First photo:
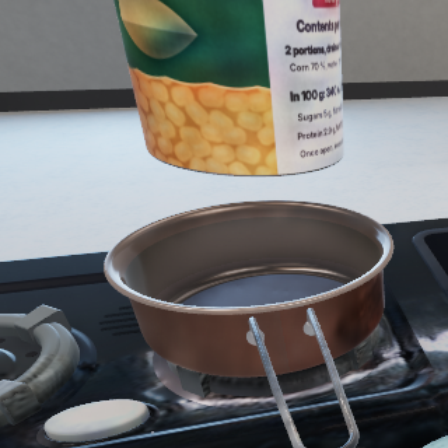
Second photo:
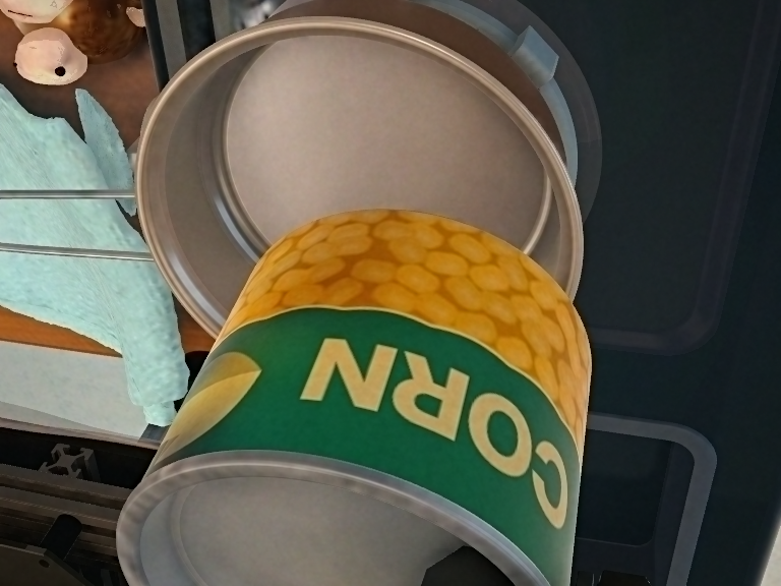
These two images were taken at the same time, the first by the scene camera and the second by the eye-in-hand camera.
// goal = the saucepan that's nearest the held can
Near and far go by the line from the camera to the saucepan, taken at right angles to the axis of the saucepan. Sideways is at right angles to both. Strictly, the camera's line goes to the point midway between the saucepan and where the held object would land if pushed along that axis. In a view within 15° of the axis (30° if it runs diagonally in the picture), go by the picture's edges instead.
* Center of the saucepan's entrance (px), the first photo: (258, 246)
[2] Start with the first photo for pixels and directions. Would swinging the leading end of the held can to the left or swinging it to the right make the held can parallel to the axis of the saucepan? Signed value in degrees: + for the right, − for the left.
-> 4
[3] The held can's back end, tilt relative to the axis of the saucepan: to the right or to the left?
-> Right
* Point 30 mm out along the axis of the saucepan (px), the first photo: (240, 159)
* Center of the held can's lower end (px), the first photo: (250, 149)
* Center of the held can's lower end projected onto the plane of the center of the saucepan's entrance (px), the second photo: (440, 265)
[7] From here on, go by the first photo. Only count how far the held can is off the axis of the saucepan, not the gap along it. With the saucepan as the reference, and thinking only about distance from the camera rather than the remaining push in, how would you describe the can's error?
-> Further from the camera than the target
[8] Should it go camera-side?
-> Yes.
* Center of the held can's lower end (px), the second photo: (412, 350)
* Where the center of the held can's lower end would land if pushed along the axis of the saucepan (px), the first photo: (264, 225)
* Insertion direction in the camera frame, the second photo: [0.23, -0.59, 0.78]
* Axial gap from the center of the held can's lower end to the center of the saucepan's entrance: 28 mm
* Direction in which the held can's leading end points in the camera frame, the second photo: [0.23, -0.65, 0.73]
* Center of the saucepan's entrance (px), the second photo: (350, 242)
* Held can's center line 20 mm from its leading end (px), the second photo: (387, 430)
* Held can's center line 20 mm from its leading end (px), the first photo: (242, 86)
